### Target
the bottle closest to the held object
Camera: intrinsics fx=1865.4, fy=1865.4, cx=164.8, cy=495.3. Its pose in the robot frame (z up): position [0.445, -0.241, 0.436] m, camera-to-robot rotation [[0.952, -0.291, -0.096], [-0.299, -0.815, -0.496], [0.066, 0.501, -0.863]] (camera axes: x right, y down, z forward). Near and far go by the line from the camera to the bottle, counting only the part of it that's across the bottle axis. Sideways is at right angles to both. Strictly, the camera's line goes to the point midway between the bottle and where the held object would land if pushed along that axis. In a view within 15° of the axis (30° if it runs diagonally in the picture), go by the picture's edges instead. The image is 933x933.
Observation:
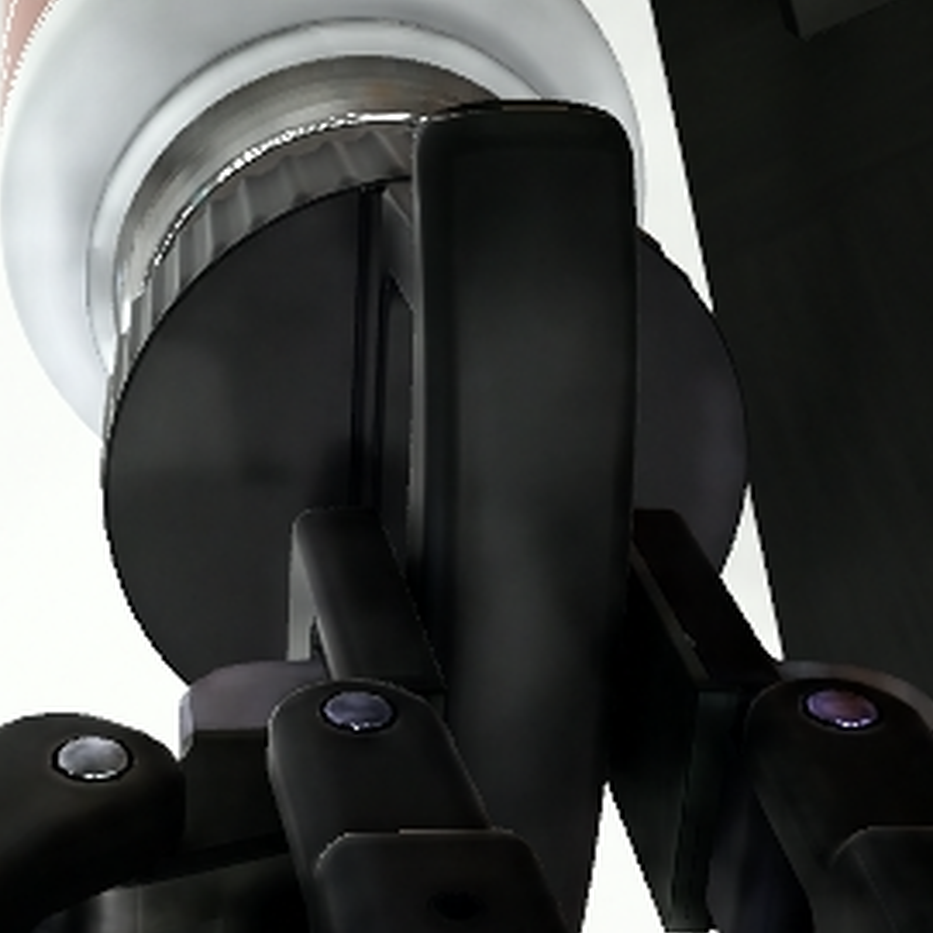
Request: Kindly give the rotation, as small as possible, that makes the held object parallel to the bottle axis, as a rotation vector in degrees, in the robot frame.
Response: [7, 0, 0]

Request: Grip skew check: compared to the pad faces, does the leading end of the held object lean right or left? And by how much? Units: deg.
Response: Left, 2 deg

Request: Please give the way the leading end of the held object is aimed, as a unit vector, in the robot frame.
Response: [0.00, -0.12, -0.99]

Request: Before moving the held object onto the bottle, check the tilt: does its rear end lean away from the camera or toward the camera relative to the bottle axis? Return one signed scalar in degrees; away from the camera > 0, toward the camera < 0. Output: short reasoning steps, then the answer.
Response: If it were straight, the held object would be seen about 30° from end-on
It's seen about 23° from end-on
Its rear end leans 30 - 23 = 7° toward the camera, so its leading end points away from the camera
=> -7

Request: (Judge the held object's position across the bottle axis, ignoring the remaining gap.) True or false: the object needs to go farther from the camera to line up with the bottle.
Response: False

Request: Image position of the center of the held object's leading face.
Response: [396, 417]

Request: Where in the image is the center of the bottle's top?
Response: [365, 335]

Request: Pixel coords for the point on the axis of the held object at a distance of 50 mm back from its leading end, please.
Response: [476, 614]

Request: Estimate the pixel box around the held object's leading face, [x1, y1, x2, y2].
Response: [104, 126, 686, 673]

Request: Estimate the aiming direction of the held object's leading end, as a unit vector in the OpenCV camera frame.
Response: [-0.03, -0.40, 0.92]

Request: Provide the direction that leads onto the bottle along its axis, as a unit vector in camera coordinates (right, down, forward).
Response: [-0.07, -0.50, 0.86]

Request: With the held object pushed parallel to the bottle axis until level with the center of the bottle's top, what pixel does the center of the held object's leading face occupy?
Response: [375, 359]

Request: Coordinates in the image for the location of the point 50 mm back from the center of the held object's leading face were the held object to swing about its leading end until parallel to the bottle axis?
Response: [489, 667]
